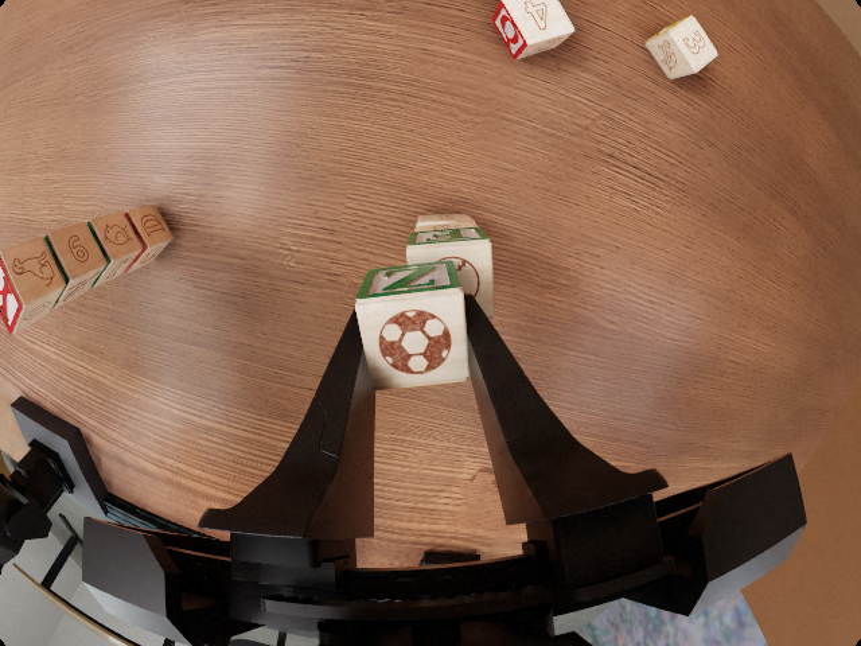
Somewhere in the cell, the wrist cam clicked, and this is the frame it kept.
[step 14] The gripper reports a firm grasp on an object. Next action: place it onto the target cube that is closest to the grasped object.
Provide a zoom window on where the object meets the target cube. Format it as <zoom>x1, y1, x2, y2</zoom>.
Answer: <zoom>290, 170, 540, 420</zoom>
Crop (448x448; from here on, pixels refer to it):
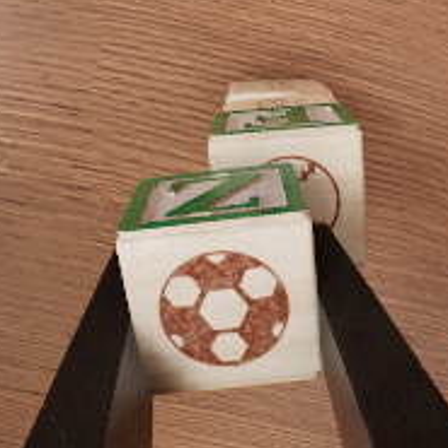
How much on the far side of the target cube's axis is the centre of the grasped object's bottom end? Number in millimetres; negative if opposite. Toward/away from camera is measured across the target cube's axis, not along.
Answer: +6.3
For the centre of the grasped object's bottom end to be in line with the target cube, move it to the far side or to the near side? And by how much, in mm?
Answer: near side, 6.3 mm
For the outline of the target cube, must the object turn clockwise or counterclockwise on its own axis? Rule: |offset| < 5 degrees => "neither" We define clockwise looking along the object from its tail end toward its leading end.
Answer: neither
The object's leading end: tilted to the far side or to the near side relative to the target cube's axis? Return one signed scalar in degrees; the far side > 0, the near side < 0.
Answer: -1
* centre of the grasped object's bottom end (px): (225, 241)
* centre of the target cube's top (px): (290, 204)
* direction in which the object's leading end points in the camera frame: [-0.02, -0.41, 0.91]
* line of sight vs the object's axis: 21 degrees
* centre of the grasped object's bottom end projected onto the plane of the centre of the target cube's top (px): (225, 239)
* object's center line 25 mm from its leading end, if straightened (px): (222, 295)
